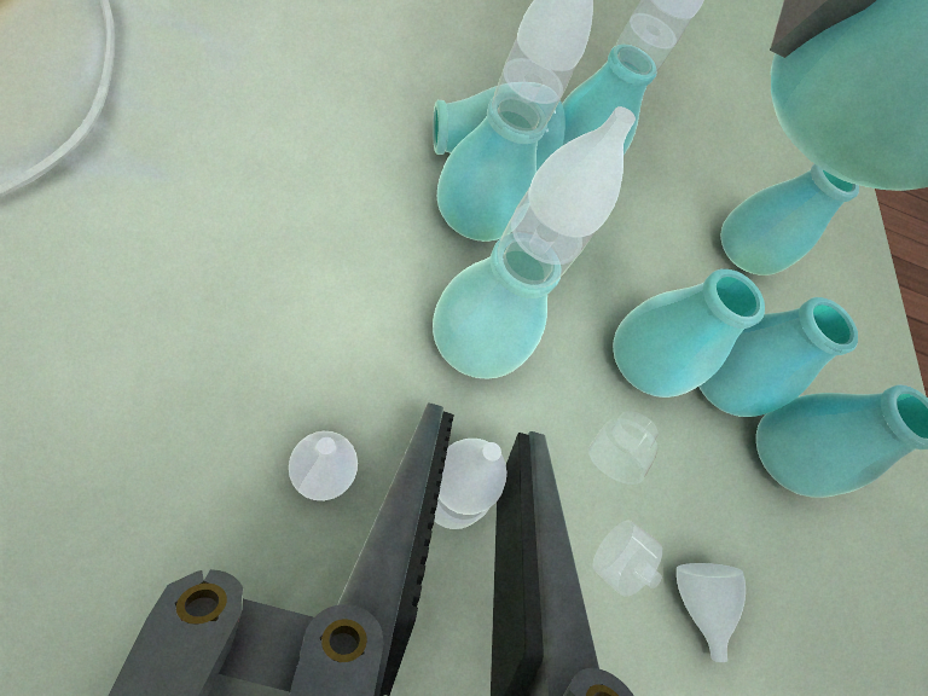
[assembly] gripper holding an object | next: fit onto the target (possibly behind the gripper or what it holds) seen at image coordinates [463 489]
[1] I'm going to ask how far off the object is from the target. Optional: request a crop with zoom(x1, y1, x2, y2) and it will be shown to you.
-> zoom(370, 410, 530, 570)
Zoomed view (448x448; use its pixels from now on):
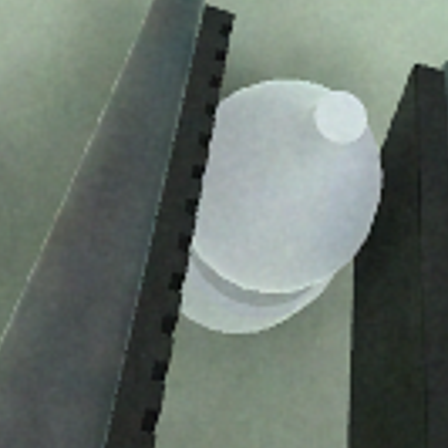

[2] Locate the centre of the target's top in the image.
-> [260, 223]

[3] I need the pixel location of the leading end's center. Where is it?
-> [270, 193]

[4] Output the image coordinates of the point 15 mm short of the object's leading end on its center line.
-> [308, 152]

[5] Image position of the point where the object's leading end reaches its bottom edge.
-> [272, 295]

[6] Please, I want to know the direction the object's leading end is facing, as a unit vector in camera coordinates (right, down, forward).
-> [-0.23, 0.47, 0.85]

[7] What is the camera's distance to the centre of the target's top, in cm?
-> 15.7 cm

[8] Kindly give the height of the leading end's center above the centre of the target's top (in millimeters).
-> 11 mm

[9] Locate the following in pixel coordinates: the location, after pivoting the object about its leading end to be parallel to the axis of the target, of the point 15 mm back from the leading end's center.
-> [315, 160]

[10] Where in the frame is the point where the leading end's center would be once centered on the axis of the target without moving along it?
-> [288, 204]

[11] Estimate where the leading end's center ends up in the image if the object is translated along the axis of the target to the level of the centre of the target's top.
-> [243, 213]

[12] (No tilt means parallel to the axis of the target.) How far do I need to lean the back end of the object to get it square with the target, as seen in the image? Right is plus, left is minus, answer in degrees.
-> 2°

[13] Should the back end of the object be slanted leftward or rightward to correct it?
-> It should be slanted rightward.

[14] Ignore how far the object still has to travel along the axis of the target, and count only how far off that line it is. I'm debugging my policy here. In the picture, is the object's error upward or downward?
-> Upward

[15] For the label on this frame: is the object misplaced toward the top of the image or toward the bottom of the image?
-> Top

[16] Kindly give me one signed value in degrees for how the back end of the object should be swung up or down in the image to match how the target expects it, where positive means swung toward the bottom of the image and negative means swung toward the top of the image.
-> +3°
